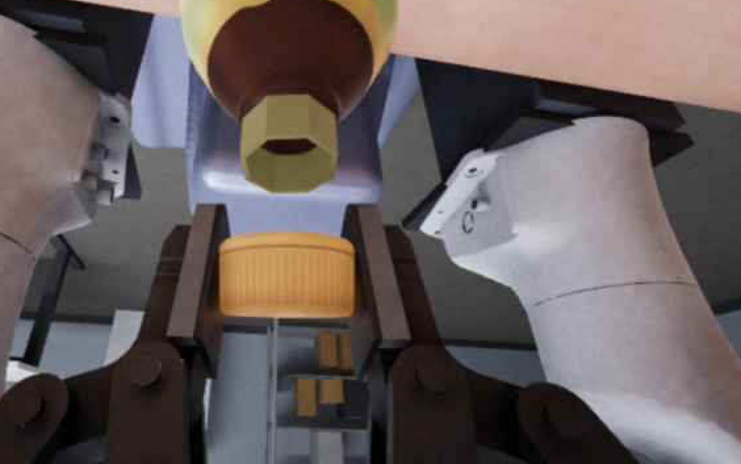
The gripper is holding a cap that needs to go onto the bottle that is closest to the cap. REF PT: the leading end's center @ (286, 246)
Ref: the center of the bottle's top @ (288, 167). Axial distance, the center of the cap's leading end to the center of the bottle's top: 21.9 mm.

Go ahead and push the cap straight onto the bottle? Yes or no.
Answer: No. Swing the cap's tail end 13° toward the camera, pivoting on its leading end. Move the cap 2 mm toward the camera. Then push it straight on.
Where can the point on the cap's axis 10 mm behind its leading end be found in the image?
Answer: (285, 287)
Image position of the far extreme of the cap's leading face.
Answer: (286, 258)
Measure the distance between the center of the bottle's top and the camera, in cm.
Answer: 10.1 cm
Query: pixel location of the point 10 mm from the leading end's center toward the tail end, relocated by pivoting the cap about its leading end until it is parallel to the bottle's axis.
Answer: (285, 285)
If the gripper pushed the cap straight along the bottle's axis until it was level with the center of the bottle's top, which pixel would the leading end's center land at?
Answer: (286, 171)
